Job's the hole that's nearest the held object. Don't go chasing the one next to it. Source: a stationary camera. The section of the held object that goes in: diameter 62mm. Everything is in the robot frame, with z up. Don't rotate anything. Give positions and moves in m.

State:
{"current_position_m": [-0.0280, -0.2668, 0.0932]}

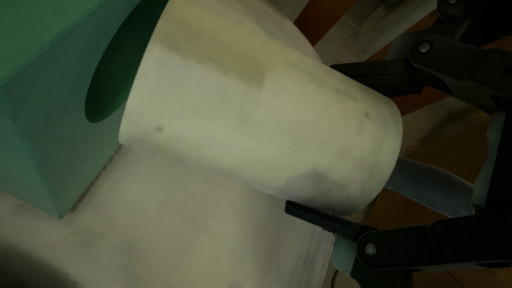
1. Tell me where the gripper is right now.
[-0.0280, -0.2668, 0.0932]
